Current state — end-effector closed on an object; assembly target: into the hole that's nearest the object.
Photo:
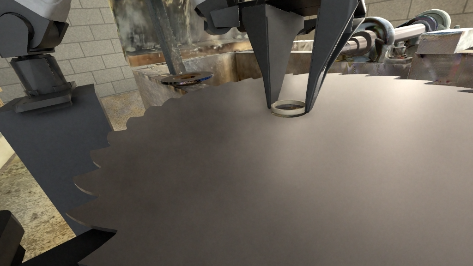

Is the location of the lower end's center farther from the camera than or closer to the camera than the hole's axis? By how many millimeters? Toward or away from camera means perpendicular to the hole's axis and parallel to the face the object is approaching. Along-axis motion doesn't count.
Unclear from this view: probably between 4.0 mm closer and 6.0 mm farther. I'd look again from closer, or from another side.
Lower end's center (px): (289, 108)
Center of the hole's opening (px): (288, 110)
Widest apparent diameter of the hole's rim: 37 px
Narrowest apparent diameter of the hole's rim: 13 px
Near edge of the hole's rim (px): (288, 117)
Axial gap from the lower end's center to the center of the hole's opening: 1.8 mm
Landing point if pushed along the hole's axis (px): (289, 110)
